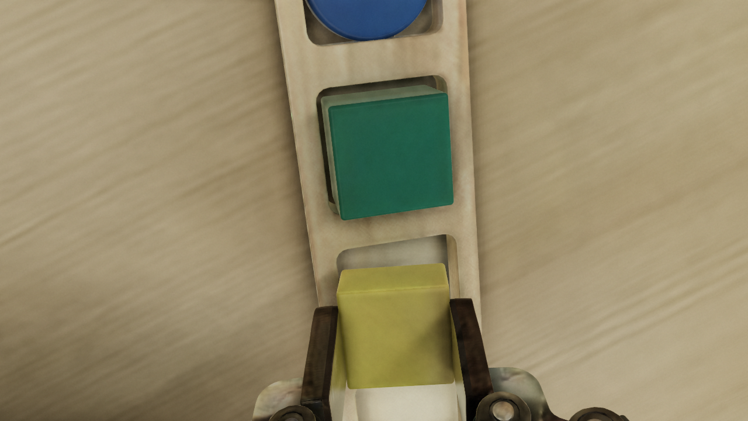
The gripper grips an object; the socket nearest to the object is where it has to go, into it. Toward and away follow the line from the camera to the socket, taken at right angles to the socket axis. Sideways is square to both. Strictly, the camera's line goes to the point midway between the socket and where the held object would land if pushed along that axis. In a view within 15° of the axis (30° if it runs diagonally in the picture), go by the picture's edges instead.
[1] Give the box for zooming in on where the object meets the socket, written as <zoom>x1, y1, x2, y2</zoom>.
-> <zoom>280, 121, 580, 421</zoom>
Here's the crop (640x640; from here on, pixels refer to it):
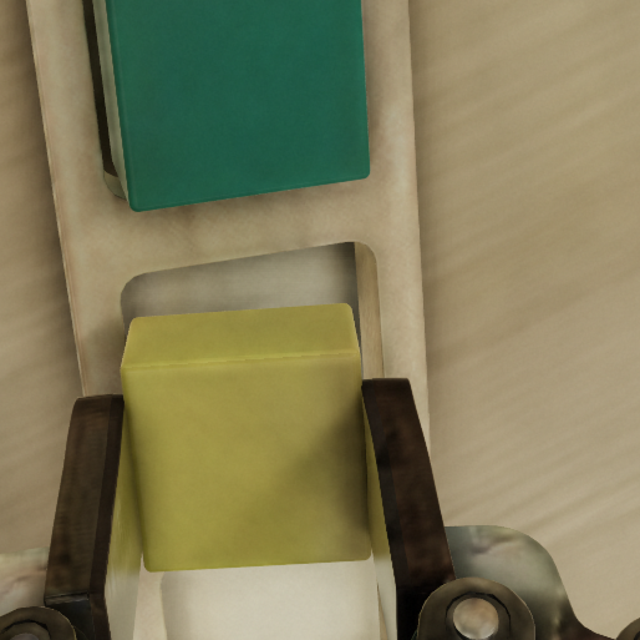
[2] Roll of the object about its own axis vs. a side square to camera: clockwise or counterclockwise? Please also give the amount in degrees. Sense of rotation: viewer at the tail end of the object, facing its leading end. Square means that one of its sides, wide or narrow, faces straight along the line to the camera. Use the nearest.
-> counterclockwise, 5 deg
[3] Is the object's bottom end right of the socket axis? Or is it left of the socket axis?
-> left
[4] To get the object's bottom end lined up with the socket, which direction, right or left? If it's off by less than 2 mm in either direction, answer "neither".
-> right
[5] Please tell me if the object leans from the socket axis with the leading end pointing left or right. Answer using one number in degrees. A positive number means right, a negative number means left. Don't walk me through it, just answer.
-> 11
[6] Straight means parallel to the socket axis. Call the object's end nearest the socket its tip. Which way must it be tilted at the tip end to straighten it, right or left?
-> left
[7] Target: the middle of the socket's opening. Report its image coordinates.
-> (259, 373)
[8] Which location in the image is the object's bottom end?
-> (248, 408)
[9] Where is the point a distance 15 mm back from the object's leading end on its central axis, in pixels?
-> (248, 460)
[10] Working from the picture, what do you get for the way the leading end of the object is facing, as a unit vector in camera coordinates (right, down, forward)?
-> [0.04, -0.31, 0.95]
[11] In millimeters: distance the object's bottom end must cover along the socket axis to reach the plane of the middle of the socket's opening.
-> 10 mm
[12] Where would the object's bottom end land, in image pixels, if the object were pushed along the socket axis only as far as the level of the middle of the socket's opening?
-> (235, 377)
